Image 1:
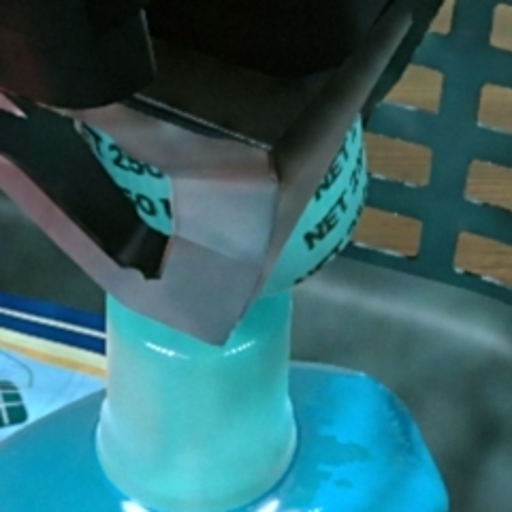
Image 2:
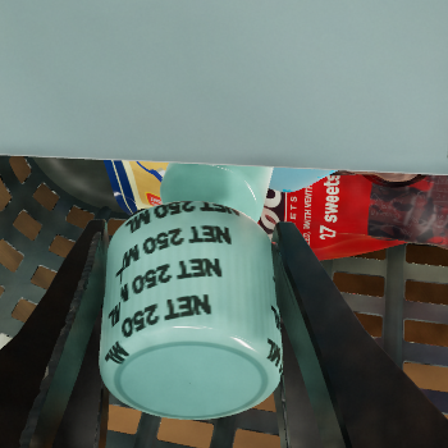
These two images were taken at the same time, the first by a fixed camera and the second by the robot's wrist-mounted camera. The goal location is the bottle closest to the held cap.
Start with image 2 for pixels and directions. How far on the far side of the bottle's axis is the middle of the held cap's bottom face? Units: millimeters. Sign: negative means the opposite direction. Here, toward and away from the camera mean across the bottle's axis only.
-5
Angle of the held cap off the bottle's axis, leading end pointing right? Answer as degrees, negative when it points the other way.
-14
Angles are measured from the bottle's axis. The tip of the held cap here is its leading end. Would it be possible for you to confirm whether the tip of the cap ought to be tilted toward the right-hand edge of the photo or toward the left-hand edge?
It ought to be tilted toward the right-hand edge.
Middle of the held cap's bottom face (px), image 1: [233, 195]
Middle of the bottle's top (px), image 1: [199, 287]
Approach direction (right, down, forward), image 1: [-0.09, 0.80, 0.59]
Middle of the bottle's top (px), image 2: [209, 204]
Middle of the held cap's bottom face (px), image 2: [190, 253]
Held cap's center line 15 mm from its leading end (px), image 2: [190, 316]
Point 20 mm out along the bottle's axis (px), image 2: [187, 272]
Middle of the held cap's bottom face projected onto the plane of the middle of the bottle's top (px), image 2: [210, 189]
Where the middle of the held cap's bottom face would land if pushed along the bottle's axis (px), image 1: [230, 303]
